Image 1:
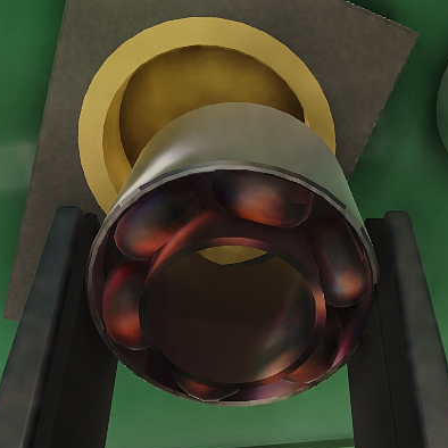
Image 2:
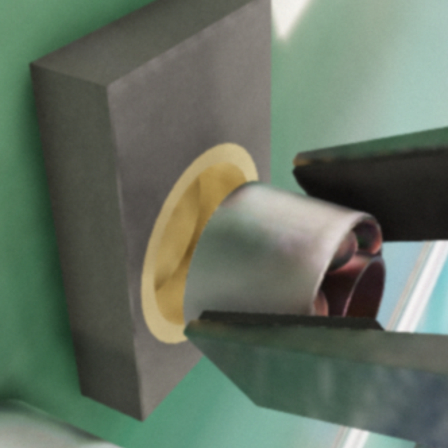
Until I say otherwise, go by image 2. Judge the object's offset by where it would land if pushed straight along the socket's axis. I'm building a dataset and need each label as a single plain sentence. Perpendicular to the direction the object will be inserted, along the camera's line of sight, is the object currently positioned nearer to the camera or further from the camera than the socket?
It is positioned nearer to the camera.
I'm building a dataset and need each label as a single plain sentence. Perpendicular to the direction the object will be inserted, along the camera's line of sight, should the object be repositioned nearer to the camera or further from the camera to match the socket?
It should be repositioned further from the camera.
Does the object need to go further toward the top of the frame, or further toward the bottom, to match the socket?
Further toward the top
